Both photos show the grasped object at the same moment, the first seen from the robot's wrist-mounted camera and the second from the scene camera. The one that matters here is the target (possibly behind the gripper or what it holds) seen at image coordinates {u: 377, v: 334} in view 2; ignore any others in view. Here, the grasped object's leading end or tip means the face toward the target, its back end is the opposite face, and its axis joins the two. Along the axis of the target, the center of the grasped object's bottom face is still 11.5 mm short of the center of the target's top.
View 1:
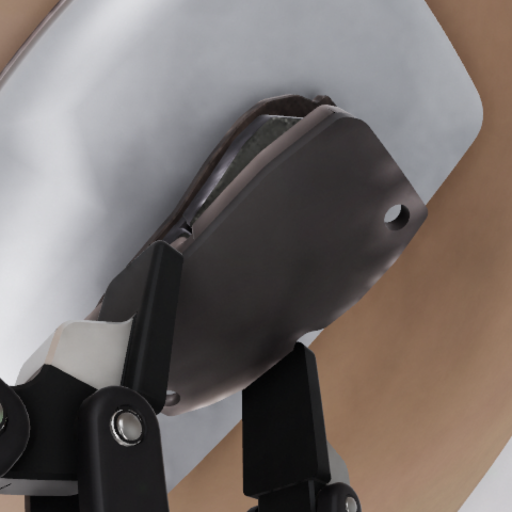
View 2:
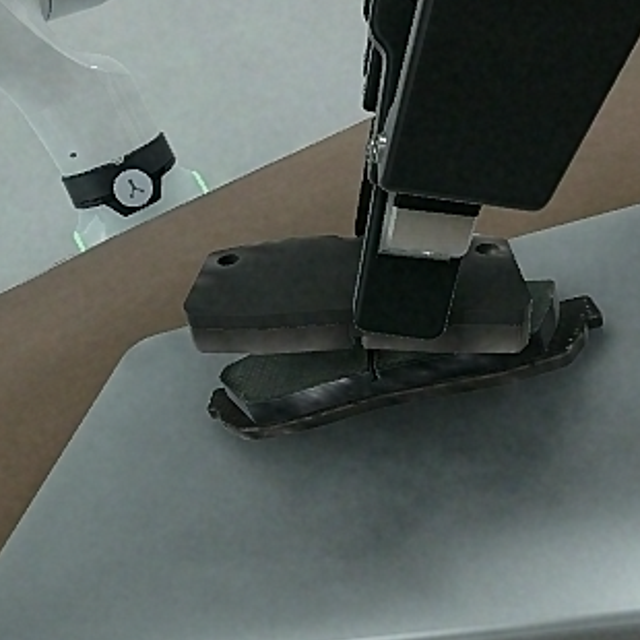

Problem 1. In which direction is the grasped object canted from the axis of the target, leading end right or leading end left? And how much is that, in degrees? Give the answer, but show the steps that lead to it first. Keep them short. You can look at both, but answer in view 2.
Leading end at (352, 324)
10 mm back along its center line: (349, 293)
If it were straight, that would be at (341, 293)
The difference has a component of 8.2 px right
At about 3.75 px/mm, that's 8.2 / 3.75 = 2.2 mm
Its back end leans asin(2.2 / 10) = 13° that way, so its leading end points left
Answer: Left, 13°
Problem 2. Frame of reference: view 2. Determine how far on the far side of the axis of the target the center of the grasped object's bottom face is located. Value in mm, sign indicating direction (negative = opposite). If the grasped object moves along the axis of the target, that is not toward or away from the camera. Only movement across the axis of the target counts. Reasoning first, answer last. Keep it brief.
View 2: leading end at (352, 324), target at (377, 334)
View 1: leading end at (221, 252), target at (223, 265)
Let g be the gap along the axis, d the offset away from view 2's camera, and s the offset to the right in view 2
s ≈ -5.5 mm
In view 2 it looks 5.0 mm out along the axis: 0.83 g + 0.55 d + 0.01 s = 5.0
In view 1 it looks -2.7 mm out along the axis: 0.49 g + 0.8 d + 0.34 s = -2.7
Solving: g = 11.4 mm, d = -8.0 mm
Answer: -8.0
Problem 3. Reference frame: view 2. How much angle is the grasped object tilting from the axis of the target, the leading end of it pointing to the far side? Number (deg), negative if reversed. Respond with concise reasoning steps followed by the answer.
If it were straight, the grasped object would be seen about 58° from end-on
It's seen about 53° from end-on
Its back end leans 58 - 53 = 5° to the near side, so its leading end points to the far side
Answer: 5
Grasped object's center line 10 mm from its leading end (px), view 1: (227, 274)
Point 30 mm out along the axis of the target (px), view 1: (266, 317)
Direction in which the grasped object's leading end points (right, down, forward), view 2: [0.13, 0.88, 0.45]
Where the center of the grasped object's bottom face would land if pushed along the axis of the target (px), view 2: (365, 356)
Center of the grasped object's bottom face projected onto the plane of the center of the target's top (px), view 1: (208, 237)
